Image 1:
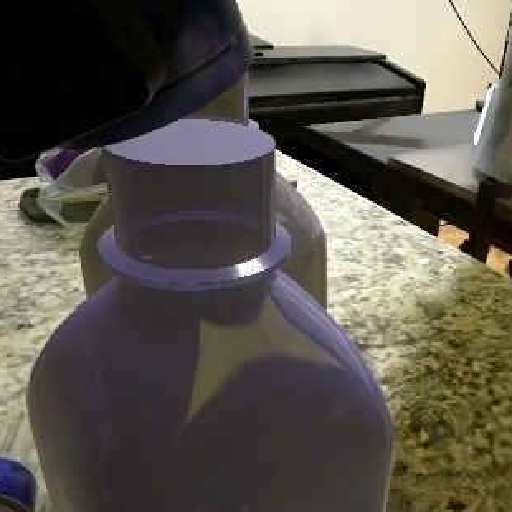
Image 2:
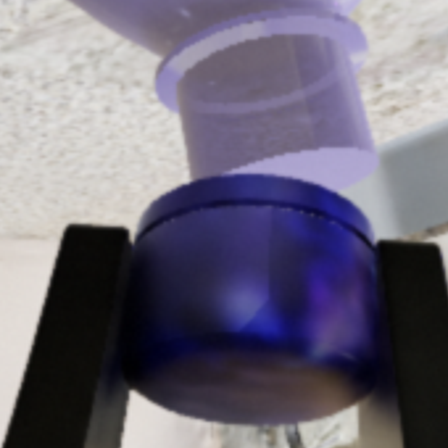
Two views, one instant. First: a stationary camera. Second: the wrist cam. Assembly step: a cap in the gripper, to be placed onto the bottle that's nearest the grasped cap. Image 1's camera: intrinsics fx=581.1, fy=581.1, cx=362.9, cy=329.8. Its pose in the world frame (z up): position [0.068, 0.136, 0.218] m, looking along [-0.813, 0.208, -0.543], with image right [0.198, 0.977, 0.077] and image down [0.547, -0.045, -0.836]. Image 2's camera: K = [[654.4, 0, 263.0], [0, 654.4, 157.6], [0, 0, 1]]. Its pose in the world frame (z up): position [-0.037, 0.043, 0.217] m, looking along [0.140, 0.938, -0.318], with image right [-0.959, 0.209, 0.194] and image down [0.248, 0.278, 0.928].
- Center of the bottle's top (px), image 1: [190, 138]
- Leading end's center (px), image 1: [151, 89]
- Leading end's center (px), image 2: [255, 244]
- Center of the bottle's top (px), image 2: [287, 184]
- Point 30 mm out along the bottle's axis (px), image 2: [337, 411]
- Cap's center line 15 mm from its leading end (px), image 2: [250, 357]
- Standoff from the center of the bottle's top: 8 mm
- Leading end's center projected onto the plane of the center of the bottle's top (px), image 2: [243, 185]
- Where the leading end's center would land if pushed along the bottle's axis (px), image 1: [158, 148]
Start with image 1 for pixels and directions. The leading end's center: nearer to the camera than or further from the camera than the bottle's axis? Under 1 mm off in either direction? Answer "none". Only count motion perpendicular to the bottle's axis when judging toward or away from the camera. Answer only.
Nearer
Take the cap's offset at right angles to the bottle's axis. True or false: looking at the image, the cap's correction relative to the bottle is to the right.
True
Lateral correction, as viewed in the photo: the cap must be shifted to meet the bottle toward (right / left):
Right
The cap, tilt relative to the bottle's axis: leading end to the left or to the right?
Right
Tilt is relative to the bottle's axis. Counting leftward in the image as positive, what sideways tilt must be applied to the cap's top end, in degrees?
-22°
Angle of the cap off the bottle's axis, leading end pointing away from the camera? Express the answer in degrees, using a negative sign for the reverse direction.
+6
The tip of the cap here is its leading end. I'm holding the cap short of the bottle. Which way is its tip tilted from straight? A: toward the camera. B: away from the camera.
B
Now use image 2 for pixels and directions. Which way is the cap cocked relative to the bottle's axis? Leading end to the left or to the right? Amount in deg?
Right, 11 degrees
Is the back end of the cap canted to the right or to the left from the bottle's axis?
Left
